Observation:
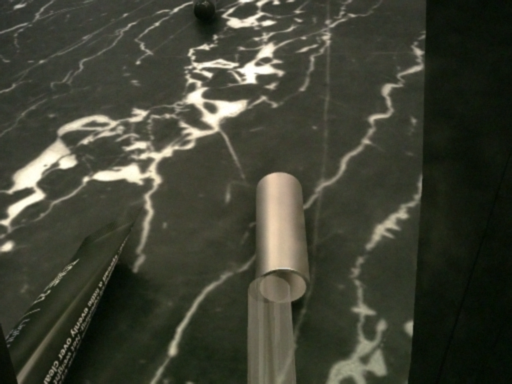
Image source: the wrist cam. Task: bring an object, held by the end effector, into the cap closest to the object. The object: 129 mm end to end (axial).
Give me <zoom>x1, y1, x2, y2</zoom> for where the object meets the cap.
<zoom>190, 230, 340, 380</zoom>
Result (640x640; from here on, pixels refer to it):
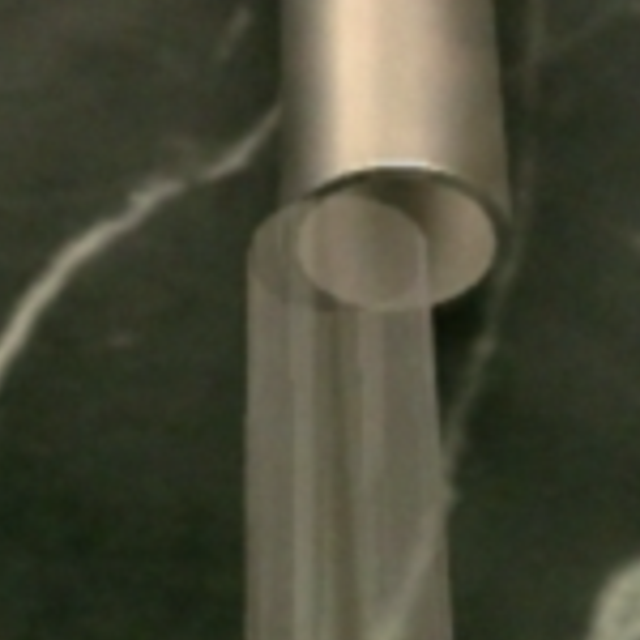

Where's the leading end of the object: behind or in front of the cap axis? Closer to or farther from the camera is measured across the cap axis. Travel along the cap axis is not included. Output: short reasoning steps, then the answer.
Leading end at (337, 254), cap at (396, 245)
Gap along the axis ≈ 2.7 mm
Pushed straight in, it lands at (337, 219)
Its miss has a component of 27.5 px toward the viewer
Scale that way ≈ 11.24 px/mm
Offset = 27.5 / 11.24 = 2.4 mm
Answer: In front

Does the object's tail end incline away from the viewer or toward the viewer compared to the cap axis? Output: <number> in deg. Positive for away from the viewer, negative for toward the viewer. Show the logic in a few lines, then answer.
Leading end at (337, 254)
20 mm back along its center line: (345, 554)
If it were straight, that would be at (342, 549)
The difference has a component of 5.1 px away from the viewer
At about 11.24 px/mm, that's 5.1 / 11.24 = 0.5 mm
Its tail end leans asin(0.5 / 20) = 1° that way, so its leading end points toward the viewer
Answer: +1

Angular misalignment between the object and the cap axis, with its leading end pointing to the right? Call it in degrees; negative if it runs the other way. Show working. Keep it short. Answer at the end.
Leading end at (337, 254)
20 mm back along its center line: (345, 554)
If it were straight, that would be at (342, 549)
The difference has a component of 3.4 px to the right
At about 19.15 px/mm, that's 3.4 / 19.15 = 0.2 mm
Its tail end leans asin(0.2 / 20) = 1° that way, so its leading end points to the left
Answer: -1

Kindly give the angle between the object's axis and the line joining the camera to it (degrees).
50

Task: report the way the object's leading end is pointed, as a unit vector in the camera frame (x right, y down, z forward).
[0.00, -0.66, 0.76]
